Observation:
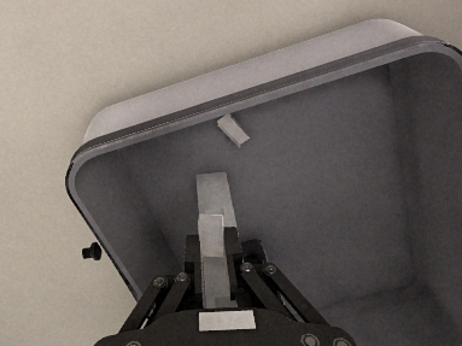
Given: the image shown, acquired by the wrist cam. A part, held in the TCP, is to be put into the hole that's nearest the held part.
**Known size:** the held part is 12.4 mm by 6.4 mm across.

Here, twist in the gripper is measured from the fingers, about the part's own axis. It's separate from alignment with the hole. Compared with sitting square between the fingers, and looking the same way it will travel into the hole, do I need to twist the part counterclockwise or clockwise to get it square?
counterclockwise
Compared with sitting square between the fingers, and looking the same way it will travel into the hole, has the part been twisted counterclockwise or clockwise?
clockwise
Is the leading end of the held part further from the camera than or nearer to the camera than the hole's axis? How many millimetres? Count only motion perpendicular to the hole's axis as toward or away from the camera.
3.4 mm nearer
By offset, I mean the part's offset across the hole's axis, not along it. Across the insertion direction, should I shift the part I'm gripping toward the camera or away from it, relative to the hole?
I should shift it away from the camera.
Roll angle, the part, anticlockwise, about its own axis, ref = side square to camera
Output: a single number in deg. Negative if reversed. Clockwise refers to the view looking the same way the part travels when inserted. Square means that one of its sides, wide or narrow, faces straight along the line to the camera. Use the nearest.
-7
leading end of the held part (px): (213, 261)
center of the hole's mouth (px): (226, 303)
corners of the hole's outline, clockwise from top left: (214, 297), (237, 295), (239, 309), (215, 311)
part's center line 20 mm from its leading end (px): (211, 235)
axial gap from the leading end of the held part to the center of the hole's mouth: 43.0 mm
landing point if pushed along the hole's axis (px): (216, 309)
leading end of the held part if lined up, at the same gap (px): (224, 255)
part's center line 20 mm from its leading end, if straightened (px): (211, 235)
